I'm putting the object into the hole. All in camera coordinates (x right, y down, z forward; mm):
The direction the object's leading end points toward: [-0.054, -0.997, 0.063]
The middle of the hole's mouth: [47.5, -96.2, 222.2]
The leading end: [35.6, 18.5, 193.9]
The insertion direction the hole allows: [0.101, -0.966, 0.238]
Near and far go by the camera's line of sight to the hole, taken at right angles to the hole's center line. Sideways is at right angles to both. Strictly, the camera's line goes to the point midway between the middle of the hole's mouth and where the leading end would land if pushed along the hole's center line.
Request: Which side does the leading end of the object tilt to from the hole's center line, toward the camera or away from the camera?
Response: toward

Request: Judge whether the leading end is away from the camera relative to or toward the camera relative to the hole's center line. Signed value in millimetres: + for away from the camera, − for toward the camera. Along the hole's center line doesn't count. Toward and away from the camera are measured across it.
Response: 0.0

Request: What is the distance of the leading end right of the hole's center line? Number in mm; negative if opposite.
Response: 0.2

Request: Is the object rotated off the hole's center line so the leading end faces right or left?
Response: left
